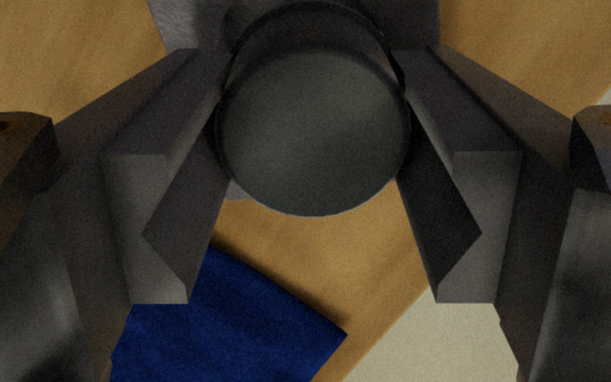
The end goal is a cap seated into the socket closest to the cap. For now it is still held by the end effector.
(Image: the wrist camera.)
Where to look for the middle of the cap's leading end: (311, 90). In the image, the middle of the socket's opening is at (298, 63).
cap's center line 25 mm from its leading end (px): (312, 139)
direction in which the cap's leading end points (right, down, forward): [0.00, -0.52, 0.85]
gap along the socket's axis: 9 mm
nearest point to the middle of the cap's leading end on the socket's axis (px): (296, 83)
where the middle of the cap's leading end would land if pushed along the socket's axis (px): (312, 69)
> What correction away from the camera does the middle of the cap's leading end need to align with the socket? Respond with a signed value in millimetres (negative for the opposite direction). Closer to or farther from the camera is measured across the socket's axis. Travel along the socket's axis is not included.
-1
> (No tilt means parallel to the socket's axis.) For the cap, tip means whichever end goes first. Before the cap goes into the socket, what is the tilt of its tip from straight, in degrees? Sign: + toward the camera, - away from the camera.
-10°
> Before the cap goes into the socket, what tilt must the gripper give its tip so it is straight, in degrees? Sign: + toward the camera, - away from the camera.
+10°
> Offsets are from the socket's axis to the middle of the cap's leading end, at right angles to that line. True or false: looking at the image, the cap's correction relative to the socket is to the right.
False
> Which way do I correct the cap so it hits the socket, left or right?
left
